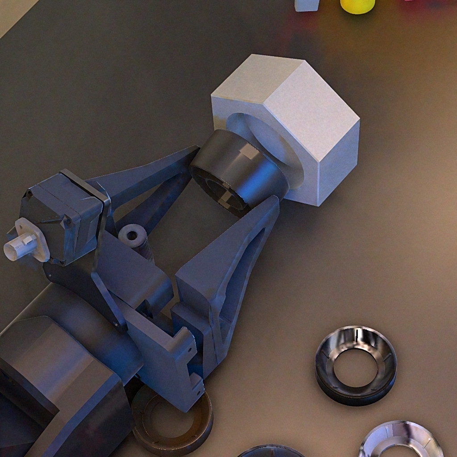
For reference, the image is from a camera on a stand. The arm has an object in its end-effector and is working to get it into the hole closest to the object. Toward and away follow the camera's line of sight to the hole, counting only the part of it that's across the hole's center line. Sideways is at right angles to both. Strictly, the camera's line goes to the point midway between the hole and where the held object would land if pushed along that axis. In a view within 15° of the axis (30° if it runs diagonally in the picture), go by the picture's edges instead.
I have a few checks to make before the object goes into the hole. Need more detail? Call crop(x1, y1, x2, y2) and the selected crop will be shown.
crop(180, 50, 360, 230)
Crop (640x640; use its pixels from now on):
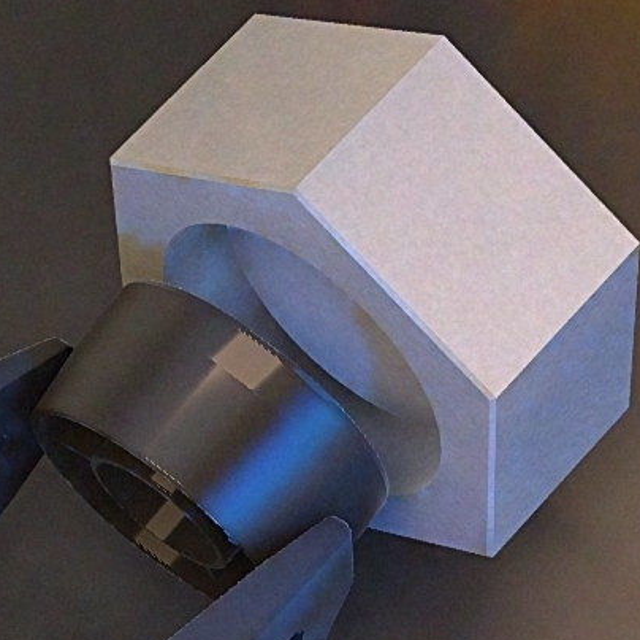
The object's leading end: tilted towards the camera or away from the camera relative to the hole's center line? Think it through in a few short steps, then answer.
If it were straight, the object would be seen about 64° from end-on
It's seen about 74° from end-on
Its rear end leans 74 - 64 = 10° away from the camera, so its leading end points towards the camera
Final answer: Towards
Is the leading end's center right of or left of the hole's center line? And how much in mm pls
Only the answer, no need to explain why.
Left, 1.4 mm
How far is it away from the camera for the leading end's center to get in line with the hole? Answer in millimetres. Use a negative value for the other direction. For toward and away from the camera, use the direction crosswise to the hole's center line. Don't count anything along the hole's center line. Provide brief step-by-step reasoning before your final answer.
Leading end at (257,391), hole at (299,361)
Gap along the axis ≈ 5.1 mm
Pushed straight in, it lands at (280,367)
Its miss has a component of 17.3 px away from the camera
Scale that way ≈ 3.21 px/mm
Offset = 17.3 / 3.21 = 5.4 mm
Final answer: -5.4
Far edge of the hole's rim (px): (247,416)
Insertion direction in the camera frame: [0.63, -0.67, 0.38]
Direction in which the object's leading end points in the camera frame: [0.62, -0.76, 0.21]
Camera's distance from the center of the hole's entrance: 60.5 cm
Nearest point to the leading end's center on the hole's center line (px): (276,386)
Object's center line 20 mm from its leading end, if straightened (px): (165,486)
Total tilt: 11 deg
